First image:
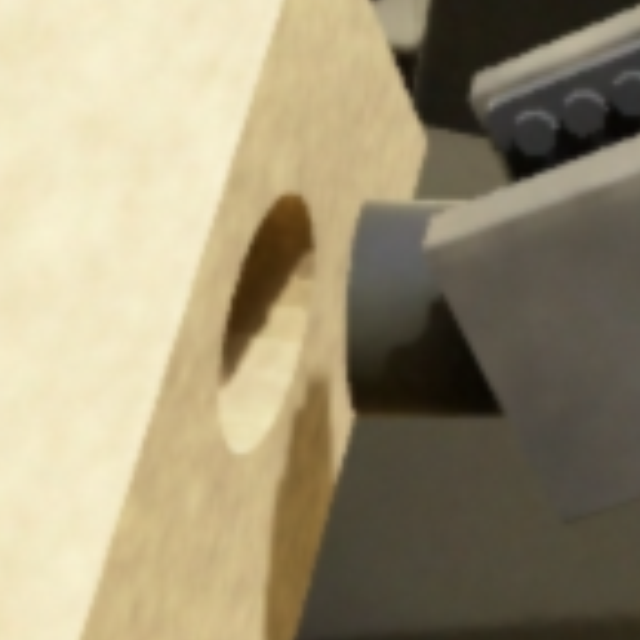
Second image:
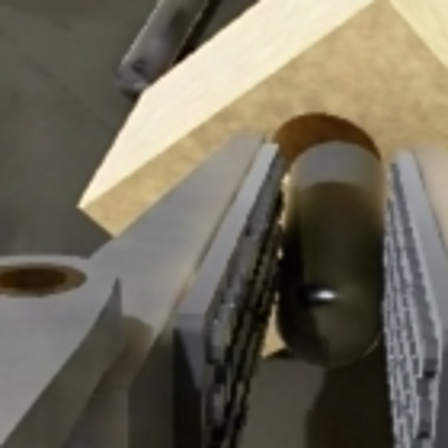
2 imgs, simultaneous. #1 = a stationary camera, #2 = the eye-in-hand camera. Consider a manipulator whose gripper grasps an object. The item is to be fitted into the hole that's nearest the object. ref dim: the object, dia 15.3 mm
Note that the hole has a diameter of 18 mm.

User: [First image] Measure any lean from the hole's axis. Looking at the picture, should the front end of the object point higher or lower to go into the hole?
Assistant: higher
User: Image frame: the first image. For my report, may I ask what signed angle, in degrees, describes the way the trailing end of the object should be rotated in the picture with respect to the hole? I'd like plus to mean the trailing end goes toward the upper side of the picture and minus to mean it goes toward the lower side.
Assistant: -9°
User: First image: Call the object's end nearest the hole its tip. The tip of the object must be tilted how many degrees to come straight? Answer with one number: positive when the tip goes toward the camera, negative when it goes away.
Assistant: -5°
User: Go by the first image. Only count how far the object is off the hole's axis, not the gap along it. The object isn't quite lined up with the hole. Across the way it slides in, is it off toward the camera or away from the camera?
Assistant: away
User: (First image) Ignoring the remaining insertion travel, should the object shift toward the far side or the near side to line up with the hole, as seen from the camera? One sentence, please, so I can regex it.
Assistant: It should shift toward the near side.
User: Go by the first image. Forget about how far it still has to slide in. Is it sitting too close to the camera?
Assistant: No
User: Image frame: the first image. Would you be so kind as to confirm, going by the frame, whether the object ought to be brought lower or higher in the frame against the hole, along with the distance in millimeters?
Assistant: Lower, 2 mm
